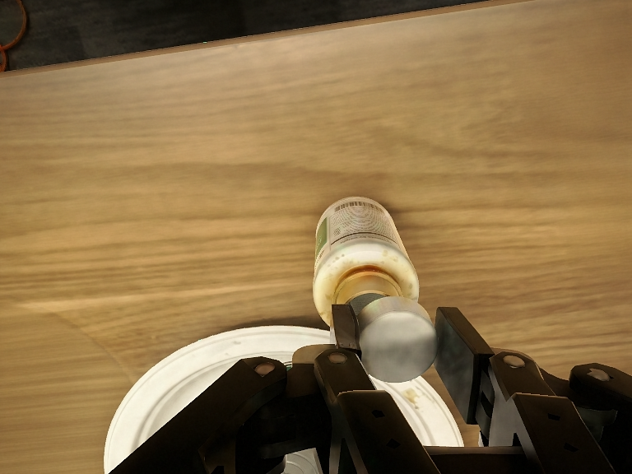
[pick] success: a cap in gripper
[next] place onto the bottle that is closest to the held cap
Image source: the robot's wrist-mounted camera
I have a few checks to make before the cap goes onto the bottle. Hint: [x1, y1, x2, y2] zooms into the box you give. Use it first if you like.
[320, 230, 490, 400]
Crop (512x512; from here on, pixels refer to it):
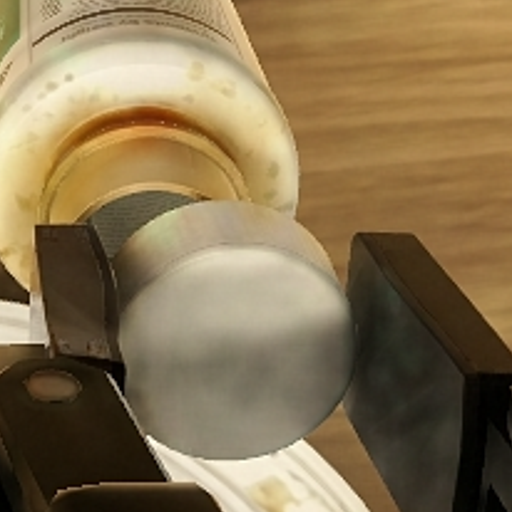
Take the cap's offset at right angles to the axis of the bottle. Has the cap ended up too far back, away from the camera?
Yes
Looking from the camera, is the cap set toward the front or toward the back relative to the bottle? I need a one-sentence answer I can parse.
It is set toward the back.
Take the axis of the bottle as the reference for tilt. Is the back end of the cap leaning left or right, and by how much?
Right, 4°
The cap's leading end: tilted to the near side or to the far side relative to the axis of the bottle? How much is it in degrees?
far side, 1°
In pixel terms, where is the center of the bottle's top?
[153, 267]
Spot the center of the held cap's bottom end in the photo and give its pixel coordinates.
[215, 307]
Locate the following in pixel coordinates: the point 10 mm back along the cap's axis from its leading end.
[233, 352]
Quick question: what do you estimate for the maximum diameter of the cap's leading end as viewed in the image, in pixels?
245 px
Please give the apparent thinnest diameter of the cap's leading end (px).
213 px
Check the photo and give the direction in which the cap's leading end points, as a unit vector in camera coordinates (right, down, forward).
[-0.04, -0.30, 0.95]
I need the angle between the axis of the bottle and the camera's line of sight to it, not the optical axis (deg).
29°
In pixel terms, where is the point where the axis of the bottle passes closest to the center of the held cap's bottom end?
[157, 292]
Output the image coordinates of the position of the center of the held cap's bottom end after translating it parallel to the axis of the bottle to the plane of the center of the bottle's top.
[209, 282]
